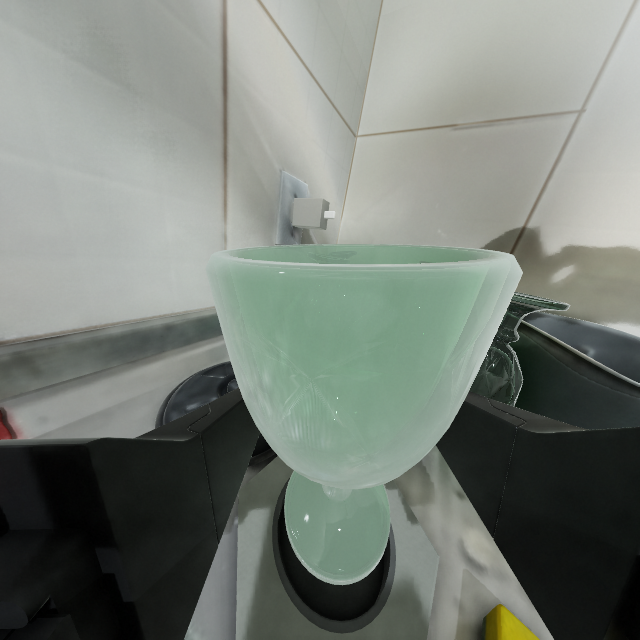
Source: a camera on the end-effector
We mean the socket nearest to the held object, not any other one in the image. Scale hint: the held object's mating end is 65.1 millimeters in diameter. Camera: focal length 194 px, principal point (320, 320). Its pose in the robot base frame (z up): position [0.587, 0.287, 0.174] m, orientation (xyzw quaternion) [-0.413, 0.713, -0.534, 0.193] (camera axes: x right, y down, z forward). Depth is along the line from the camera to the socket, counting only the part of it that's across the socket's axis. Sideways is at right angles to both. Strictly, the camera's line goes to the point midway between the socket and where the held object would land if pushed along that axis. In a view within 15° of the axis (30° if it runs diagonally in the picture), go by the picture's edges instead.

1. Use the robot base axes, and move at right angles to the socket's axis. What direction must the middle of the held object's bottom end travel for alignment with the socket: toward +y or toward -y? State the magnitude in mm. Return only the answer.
4.6 mm +y
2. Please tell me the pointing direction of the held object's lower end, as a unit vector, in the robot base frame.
[-0.07, -0.16, -0.98]
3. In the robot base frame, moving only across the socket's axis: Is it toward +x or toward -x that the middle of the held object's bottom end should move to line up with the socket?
-x
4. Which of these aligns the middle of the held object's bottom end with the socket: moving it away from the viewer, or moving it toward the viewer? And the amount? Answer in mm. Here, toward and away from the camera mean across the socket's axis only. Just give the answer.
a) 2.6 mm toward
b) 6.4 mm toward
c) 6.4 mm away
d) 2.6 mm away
b
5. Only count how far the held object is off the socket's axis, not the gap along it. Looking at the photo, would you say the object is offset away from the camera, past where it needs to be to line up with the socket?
Yes
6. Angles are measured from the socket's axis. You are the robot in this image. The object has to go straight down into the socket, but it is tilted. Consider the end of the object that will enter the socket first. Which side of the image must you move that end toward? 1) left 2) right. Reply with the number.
1
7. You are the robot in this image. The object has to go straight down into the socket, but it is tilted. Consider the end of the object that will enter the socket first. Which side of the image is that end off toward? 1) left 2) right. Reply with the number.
2
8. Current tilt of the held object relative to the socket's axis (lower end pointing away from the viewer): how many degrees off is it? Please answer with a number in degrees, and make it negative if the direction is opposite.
7
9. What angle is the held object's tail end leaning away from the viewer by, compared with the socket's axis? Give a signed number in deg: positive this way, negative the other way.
-7
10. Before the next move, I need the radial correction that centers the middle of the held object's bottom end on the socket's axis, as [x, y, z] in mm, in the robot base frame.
[-5.1, 4.6, 0.0]
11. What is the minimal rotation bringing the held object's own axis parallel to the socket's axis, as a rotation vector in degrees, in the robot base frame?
[9, -4, 0]
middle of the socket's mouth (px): (333, 521)
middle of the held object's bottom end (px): (336, 501)
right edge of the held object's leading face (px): (388, 533)
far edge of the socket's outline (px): (350, 470)
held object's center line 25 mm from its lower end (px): (337, 478)
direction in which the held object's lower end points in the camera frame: [0.01, 0.92, 0.40]
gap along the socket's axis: 6.6 mm
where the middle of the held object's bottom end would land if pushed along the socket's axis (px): (334, 507)
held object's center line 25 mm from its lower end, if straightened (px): (344, 476)
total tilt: 10°
